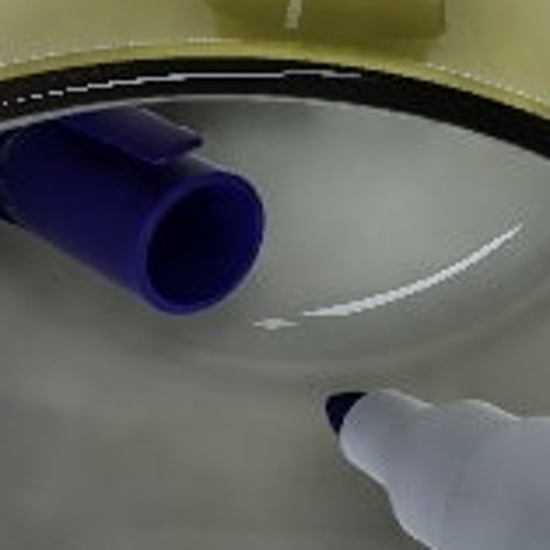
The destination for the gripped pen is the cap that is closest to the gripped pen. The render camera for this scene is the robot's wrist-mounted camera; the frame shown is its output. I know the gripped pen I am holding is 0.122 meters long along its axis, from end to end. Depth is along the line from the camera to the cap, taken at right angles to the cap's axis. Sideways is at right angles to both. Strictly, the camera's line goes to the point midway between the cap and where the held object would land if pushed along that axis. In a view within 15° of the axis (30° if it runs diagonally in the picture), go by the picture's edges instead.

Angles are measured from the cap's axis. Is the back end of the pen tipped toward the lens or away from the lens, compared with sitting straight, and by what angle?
Toward the lens, 13°
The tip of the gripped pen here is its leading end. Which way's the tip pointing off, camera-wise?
Away from the camera.
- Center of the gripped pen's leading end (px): [331, 403]
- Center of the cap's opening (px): [203, 244]
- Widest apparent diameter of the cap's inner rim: 133 px
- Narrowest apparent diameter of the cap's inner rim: 95 px
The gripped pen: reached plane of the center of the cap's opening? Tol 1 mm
No
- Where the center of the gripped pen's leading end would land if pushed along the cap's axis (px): [162, 305]
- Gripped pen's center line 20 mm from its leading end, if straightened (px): [485, 492]
